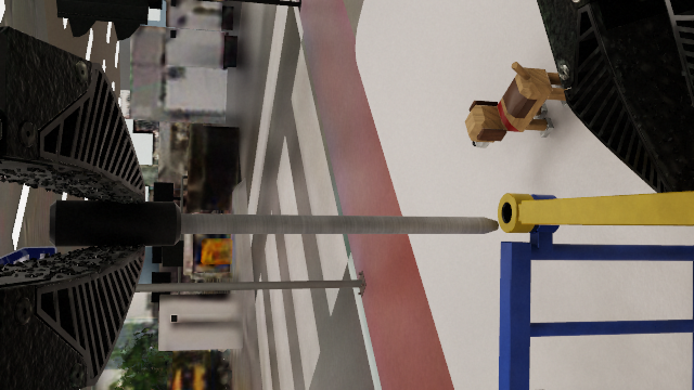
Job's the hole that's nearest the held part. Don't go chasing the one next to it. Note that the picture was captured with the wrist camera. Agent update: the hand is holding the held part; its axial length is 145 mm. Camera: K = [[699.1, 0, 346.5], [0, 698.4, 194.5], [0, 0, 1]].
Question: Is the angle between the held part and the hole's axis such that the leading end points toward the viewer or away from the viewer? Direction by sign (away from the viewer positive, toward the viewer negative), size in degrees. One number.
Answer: 6

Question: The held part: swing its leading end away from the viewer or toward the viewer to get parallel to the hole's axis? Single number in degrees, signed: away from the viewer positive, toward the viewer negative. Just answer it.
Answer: -6

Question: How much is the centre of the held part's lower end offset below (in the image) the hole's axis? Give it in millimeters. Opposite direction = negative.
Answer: 4.5

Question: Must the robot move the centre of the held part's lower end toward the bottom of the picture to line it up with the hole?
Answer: no

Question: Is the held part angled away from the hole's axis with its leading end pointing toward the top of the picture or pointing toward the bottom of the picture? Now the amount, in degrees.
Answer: 1° up

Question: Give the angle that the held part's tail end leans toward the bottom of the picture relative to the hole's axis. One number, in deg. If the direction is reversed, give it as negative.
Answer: 1
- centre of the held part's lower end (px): (496, 225)
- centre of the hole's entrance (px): (506, 212)
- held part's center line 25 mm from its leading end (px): (433, 225)
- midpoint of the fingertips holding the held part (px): (122, 223)
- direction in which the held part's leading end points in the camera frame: [0.93, 0.02, 0.37]
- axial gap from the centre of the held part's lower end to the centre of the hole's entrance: 2.7 mm
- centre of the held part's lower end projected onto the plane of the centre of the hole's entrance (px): (502, 225)
